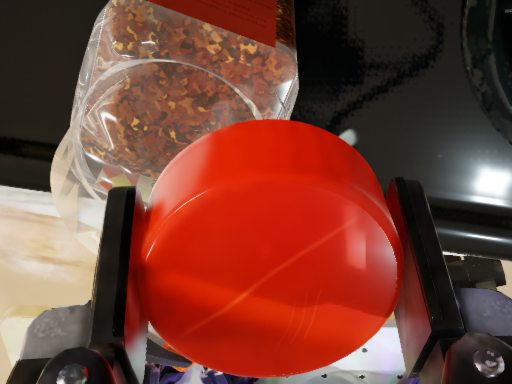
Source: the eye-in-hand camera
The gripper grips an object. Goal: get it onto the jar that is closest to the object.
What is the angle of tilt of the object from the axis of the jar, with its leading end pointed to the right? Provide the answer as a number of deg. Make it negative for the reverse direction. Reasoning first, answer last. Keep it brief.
Leading end at (265, 227)
20 mm back along its center line: (273, 283)
If it were straight, that would be at (264, 285)
The difference has a component of 8.2 px to the right
At about 4.8 px/mm, that's 8.2 / 4.8 = 1.7 mm
Its back end leans asin(1.7 / 20) = 5° that way, so its leading end points to the left
Final answer: -5
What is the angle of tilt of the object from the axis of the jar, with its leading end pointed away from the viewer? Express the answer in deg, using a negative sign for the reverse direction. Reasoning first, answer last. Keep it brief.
If it were straight, the object would be seen about 37° from end-on
It's seen about 36° from end-on
Its back end leans 37 - 36 = 1° toward the viewer, so its leading end points away from the viewer
Final answer: 1
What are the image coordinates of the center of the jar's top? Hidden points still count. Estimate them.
(156, 197)
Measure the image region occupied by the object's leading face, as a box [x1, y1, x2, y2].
[146, 118, 383, 314]
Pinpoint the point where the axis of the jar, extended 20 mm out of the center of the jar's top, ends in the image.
(140, 251)
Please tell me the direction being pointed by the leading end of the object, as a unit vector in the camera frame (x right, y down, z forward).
[-0.06, -0.54, 0.84]
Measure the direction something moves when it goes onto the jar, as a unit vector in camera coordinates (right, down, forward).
[0.03, -0.55, 0.83]
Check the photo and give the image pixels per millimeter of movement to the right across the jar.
4.2
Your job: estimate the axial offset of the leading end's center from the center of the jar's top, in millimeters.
4.5 mm
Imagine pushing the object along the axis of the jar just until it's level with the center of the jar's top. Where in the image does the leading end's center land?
(266, 215)
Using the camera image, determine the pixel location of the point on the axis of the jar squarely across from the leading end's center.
(153, 208)
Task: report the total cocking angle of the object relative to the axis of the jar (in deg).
5°
